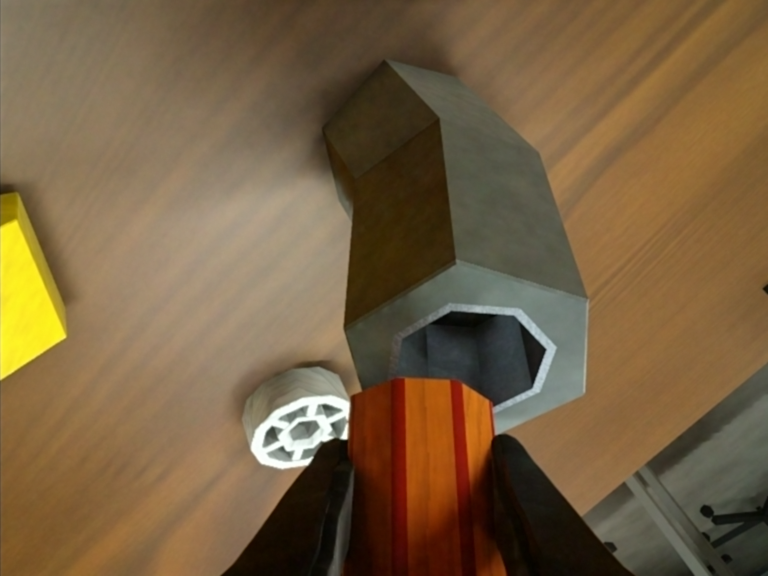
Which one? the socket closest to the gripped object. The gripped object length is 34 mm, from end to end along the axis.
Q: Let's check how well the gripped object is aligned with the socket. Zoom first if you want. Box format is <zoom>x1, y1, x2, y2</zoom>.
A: <zoom>180, 110, 640, 570</zoom>
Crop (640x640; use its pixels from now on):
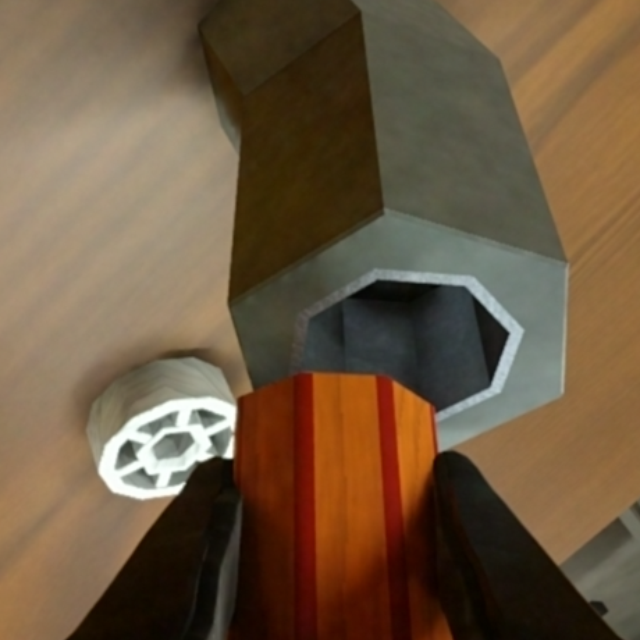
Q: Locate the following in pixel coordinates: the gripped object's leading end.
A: (330, 418)
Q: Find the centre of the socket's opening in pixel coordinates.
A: (402, 354)
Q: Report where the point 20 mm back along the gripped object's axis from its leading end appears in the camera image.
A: (336, 607)
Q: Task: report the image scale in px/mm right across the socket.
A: 8.8
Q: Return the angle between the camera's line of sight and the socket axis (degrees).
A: 48 degrees
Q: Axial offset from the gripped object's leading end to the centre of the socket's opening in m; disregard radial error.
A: 0.007 m
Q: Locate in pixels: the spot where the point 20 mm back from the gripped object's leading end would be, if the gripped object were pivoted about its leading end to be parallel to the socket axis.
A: (336, 589)
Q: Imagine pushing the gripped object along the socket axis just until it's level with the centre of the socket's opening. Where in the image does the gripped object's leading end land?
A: (329, 367)
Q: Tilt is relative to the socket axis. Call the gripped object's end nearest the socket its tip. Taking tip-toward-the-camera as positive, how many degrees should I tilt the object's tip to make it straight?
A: -13 degrees
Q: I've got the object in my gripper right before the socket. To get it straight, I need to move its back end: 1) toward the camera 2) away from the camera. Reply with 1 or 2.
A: 1
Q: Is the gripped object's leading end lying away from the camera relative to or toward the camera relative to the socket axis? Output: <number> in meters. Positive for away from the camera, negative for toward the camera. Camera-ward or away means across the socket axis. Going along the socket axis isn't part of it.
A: 0.001
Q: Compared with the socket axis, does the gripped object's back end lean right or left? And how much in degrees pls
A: left, 1 degree
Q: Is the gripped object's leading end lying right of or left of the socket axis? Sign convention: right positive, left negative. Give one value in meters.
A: -0.009
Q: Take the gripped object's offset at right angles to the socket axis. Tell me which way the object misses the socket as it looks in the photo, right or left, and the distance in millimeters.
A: Left, 9 millimeters
